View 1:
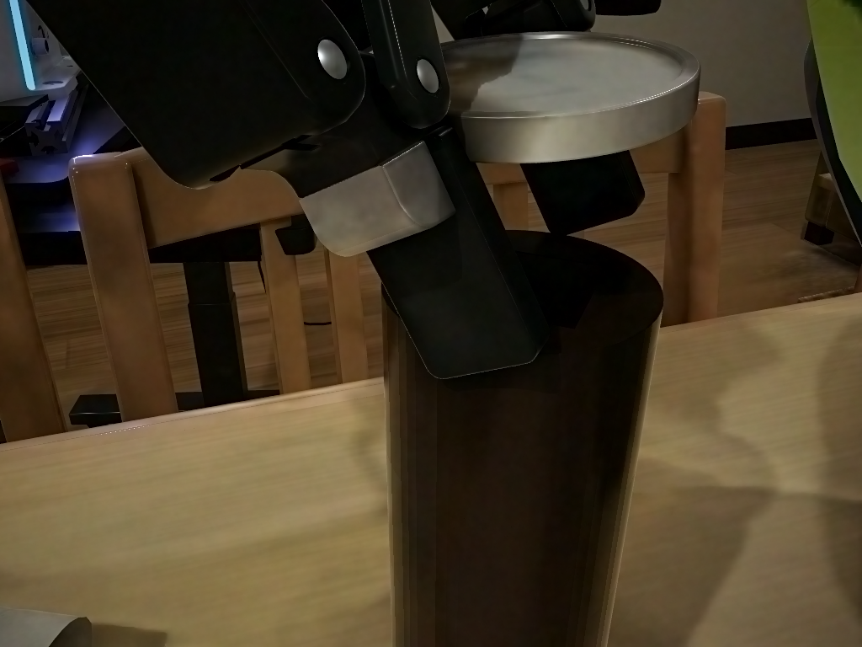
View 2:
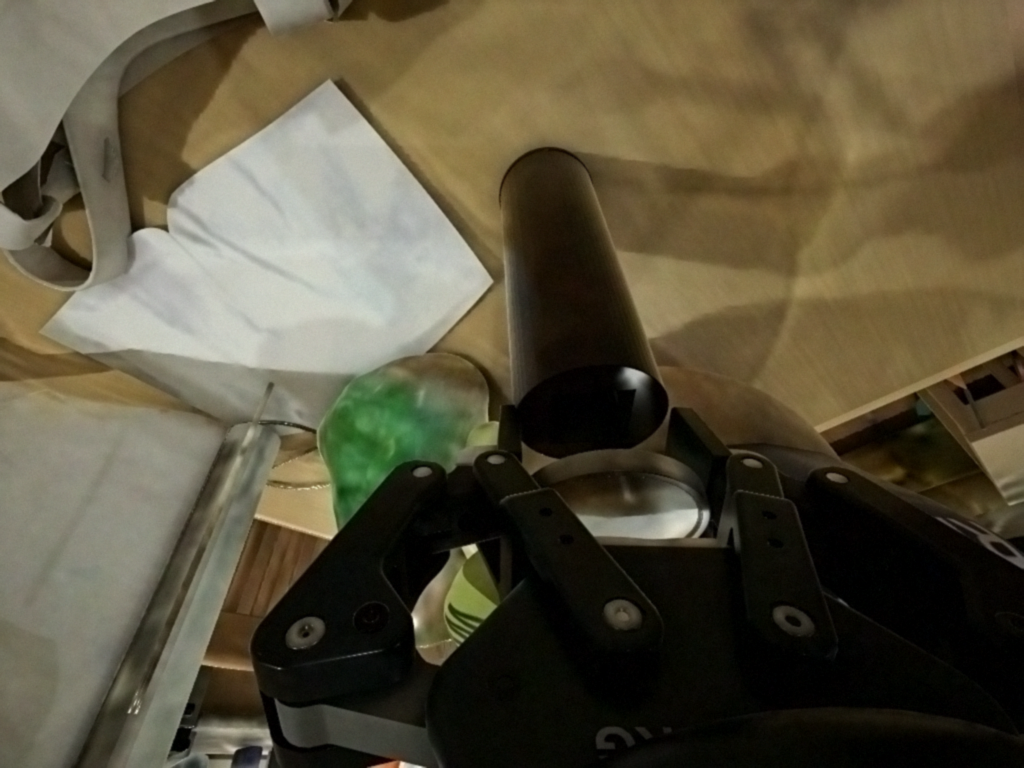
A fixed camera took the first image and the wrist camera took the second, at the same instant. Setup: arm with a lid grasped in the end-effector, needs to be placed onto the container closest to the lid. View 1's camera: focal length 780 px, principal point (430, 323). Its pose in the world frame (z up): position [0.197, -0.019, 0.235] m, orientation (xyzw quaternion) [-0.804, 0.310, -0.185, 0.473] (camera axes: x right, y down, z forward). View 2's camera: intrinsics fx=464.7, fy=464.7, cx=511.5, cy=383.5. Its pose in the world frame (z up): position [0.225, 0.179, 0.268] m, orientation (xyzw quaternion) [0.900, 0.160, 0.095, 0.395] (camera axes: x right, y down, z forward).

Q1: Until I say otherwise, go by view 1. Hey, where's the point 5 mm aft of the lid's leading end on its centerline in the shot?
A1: (526, 78)

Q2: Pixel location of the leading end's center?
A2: (526, 107)

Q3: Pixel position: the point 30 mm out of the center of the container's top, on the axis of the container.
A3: (530, 128)

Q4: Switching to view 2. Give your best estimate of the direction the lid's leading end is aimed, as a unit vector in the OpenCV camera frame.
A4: [0.03, -0.71, 0.71]

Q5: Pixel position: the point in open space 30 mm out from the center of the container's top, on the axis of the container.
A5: (605, 495)

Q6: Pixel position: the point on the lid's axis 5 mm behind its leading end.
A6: (609, 519)

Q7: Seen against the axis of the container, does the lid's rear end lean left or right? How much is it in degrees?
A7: Left, 3 degrees

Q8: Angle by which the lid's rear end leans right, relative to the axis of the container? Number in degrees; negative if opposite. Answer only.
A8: -3

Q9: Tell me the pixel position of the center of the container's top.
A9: (590, 418)

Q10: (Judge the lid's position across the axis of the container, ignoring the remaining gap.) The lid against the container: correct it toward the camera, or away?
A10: away

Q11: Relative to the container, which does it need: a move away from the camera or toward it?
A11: away

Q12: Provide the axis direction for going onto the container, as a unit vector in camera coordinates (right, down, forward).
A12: [-0.05, -0.74, 0.67]

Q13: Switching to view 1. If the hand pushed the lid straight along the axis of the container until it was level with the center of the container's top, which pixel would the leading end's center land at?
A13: (516, 282)

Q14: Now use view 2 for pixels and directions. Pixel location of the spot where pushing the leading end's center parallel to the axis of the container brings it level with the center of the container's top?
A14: (589, 417)

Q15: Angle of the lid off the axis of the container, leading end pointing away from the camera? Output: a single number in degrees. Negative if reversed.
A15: 4

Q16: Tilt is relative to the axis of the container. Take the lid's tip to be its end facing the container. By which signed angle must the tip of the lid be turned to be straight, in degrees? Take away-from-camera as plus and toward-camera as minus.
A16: -4°

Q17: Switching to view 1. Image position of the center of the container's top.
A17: (520, 282)

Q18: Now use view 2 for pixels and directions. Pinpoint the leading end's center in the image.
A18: (607, 504)

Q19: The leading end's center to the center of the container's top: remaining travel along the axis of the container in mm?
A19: 33.7 mm
